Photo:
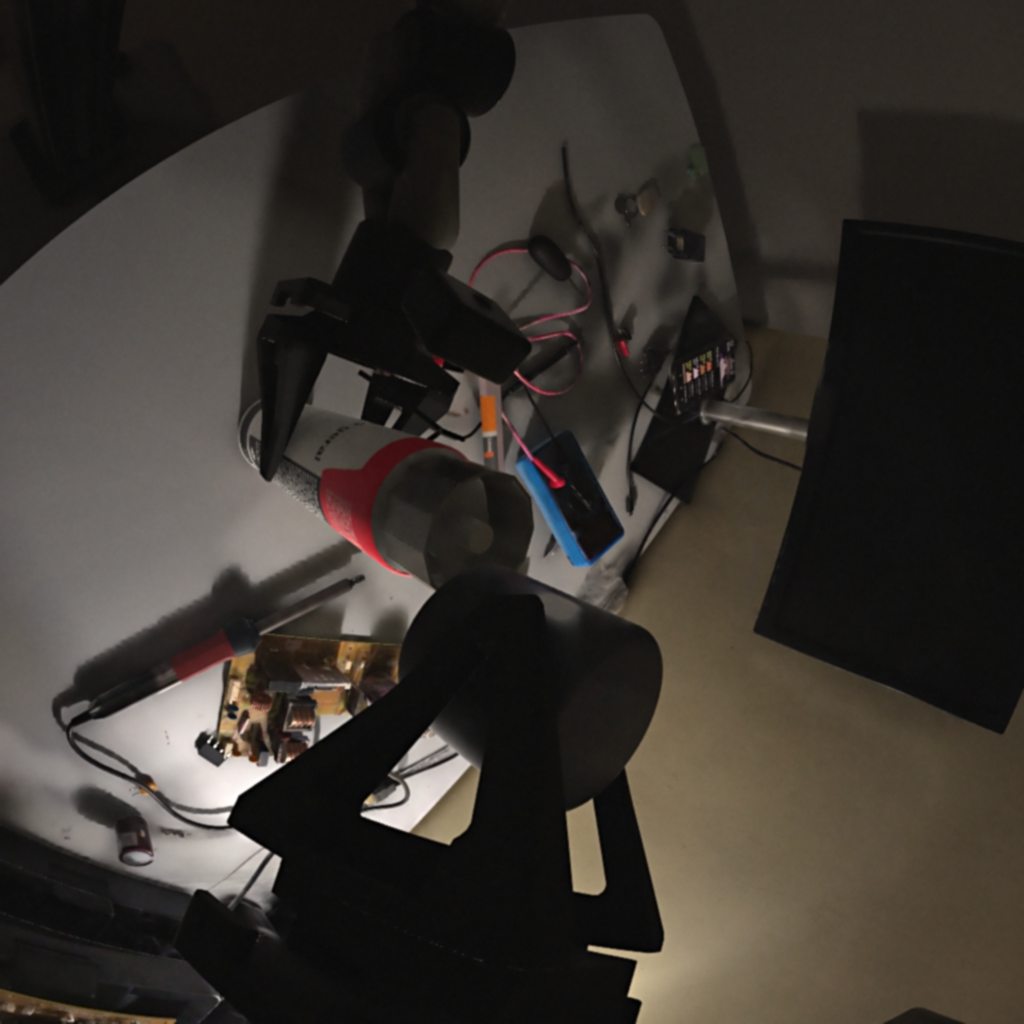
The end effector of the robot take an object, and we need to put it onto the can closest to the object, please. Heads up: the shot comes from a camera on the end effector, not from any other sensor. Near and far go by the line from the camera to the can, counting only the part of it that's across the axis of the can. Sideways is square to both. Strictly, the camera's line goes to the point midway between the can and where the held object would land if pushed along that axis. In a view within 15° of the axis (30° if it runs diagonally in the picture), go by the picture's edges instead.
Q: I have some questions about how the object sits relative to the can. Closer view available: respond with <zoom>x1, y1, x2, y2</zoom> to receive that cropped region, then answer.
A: <zoom>250, 390, 700, 840</zoom>
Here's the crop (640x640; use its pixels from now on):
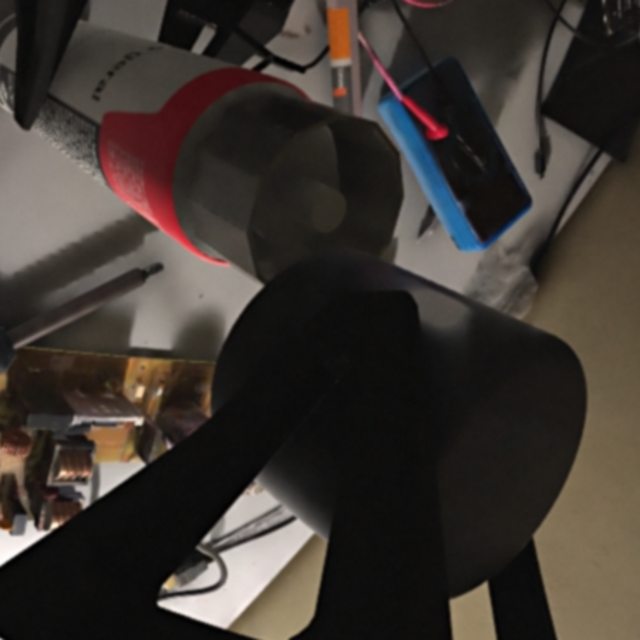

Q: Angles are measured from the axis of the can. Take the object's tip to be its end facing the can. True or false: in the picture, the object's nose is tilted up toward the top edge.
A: False

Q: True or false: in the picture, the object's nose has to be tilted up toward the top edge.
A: True

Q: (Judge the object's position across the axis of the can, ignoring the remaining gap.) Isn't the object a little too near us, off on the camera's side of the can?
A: Yes

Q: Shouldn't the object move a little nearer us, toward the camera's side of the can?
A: No

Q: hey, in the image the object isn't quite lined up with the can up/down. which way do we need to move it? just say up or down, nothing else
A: up

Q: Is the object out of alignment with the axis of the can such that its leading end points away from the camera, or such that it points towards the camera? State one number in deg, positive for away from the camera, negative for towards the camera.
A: 3

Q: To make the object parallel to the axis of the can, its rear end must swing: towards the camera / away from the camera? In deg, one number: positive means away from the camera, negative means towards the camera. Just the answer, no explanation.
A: 3

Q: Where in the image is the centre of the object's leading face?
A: (320, 370)

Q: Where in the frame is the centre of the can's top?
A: (332, 213)

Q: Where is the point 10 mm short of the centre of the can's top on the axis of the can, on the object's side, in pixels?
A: (360, 226)

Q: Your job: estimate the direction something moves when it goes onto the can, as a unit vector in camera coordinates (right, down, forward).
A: [-0.67, -0.27, 0.69]

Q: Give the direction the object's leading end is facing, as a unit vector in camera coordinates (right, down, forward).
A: [-0.67, -0.21, 0.72]

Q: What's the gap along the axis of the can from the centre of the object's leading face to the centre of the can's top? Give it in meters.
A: 0.0222 m

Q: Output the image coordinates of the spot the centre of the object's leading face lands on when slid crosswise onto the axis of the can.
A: (398, 245)

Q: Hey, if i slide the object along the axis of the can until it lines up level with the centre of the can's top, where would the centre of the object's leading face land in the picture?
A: (260, 326)
